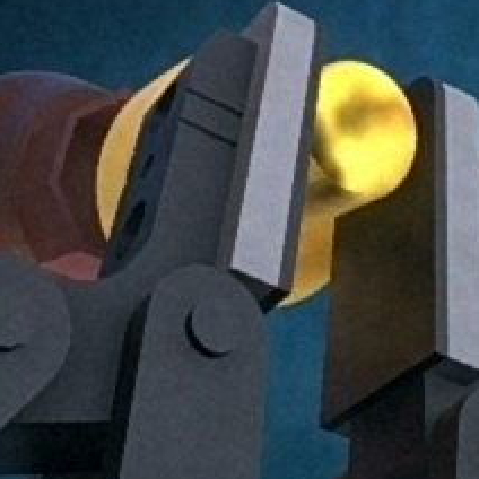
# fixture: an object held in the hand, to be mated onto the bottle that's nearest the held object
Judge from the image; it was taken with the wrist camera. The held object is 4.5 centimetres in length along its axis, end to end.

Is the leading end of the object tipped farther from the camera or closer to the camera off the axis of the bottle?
Farther
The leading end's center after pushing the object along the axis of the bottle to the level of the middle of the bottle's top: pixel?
[143, 214]
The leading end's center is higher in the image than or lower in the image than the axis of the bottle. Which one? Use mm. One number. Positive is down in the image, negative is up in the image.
5.7
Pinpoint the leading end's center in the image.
[208, 189]
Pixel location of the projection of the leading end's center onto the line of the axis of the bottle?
[197, 151]
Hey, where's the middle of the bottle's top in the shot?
[133, 179]
